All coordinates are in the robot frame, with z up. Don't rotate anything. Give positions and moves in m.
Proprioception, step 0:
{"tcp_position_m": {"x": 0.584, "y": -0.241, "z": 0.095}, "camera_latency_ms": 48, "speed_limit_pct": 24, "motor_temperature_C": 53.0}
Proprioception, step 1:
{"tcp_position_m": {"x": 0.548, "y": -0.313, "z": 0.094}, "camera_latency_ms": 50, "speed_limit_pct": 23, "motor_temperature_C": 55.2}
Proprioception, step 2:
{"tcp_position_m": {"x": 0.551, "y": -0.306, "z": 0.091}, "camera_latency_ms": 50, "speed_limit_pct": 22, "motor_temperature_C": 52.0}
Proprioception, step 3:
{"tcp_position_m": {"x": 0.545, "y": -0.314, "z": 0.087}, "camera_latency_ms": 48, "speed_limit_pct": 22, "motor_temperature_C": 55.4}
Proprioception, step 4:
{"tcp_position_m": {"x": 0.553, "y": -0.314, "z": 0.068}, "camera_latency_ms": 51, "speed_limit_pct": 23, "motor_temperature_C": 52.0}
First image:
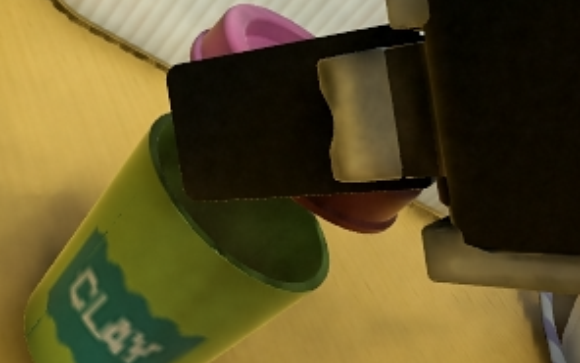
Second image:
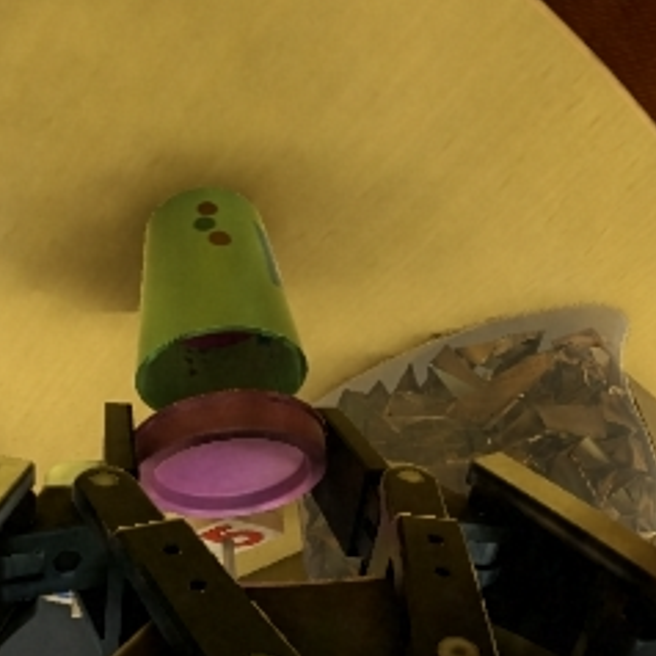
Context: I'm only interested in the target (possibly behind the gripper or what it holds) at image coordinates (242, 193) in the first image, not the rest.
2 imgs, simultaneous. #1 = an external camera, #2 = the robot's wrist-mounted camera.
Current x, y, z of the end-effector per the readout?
{"x": 0.553, "y": -0.314, "z": 0.068}

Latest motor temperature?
52.0 C

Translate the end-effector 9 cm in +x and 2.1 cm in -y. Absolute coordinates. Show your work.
Now at {"x": 0.553, "y": -0.314, "z": 0.068}
Move by {"x": 0.090, "y": -0.021, "z": 0.000}
x: 0.553 + 0.090 = 0.643
y: -0.314 - 0.021 = -0.335
z: 0.068 + 0.000 = 0.068
Answer: {"x": 0.643, "y": -0.335, "z": 0.068}
